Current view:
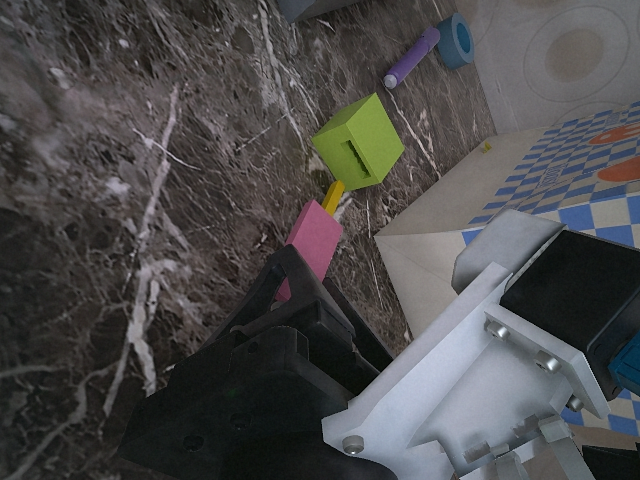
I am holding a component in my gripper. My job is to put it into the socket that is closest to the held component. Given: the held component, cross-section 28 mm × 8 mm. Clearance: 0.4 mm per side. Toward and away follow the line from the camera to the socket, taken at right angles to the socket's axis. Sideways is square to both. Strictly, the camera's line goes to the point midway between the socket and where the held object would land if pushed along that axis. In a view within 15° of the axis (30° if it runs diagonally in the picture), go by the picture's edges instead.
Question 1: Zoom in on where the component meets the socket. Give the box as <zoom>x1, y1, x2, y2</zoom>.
<zoom>240, 100, 410, 270</zoom>
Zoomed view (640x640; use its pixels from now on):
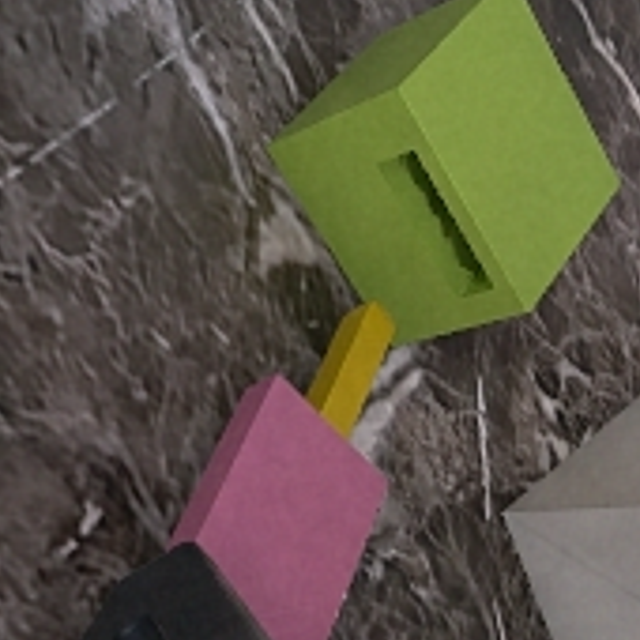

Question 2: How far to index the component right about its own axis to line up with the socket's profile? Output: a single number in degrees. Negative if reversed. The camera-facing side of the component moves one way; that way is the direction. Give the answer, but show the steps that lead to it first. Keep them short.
Across its leading end, its midline runs from [363, 300] to [384, 322]
Matched to the socket, that would run from [365, 300] to [383, 323]
So it's rolled about 6° left
Answer: 6

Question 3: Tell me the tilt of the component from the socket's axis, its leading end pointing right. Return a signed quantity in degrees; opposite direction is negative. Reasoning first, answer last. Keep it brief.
Leading end at [374, 311]
50 mm back along its center line: [281, 520]
If it were straight, that would be at [225, 493]
The difference has a component of 60.6 px right
At about 6.33 px/mm, that's 60.6 / 6.33 = 9.6 mm
Its rear end leans asin(9.6 / 50) = 11° that way, so its leading end points left
Answer: -11

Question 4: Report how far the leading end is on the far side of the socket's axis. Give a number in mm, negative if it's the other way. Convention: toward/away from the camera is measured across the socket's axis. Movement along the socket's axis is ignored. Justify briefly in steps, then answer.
Leading end at [374, 311], socket at [436, 227]
Gap along the axis ≈ 12.2 mm
Pushed straight in, it lands at [405, 273]
Its miss has a component of 55.0 px away from the camera
Scale that way ≈ 4.07 px/mm
Offset = 55.0 / 4.07 = 13.5 mm
Answer: 13.5
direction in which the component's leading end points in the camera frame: [0.32, -0.75, 0.57]
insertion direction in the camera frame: [0.50, -0.67, 0.55]
